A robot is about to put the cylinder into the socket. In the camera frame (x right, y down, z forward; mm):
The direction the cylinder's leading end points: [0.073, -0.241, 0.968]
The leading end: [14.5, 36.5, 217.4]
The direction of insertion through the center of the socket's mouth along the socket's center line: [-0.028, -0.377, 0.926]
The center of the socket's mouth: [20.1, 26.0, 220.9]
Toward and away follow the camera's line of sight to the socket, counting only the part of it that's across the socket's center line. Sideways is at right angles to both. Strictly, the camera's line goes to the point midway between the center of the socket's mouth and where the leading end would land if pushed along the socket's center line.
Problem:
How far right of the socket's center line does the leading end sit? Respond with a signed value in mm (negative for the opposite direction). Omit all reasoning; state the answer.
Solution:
-7

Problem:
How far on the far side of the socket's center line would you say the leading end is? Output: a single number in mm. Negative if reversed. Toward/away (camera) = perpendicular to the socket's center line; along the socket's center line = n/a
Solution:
+7

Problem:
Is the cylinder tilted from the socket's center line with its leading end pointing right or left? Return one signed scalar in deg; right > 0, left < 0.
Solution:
+4

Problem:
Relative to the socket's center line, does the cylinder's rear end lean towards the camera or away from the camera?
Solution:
Towards
